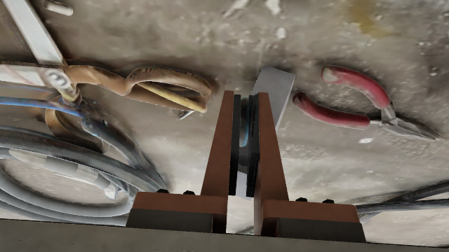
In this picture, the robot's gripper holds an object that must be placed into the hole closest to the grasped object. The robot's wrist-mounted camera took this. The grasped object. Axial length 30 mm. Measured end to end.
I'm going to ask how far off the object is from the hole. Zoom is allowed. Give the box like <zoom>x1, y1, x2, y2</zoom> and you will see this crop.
<zoom>190, 100, 290, 200</zoom>
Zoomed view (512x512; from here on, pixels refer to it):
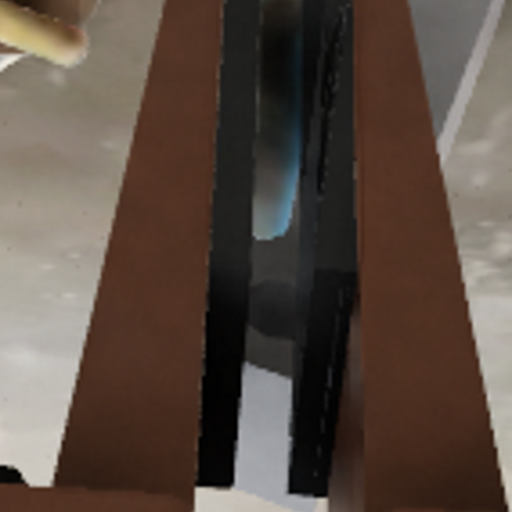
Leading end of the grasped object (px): (264, 229)
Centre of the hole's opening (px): (277, 309)
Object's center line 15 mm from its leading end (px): (275, 118)
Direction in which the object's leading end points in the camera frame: [-0.03, 0.72, 0.69]
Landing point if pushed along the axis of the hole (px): (259, 258)
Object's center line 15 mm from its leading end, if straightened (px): (276, 145)
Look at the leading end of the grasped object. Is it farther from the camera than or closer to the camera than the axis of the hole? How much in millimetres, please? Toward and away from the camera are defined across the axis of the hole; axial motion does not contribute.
5.4 mm farther
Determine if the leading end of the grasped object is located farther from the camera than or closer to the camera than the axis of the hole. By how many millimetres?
5.4 mm farther
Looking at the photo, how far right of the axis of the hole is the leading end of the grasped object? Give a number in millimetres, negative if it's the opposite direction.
-2.5
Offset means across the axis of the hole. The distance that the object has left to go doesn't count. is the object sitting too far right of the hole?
no
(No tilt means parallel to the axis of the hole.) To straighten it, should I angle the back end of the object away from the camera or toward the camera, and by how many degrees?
Toward the camera, 12.5 degrees
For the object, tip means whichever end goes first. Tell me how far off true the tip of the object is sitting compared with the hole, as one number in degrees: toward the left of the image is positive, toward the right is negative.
-1.9°
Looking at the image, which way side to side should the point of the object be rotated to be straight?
Left
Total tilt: 12.6°
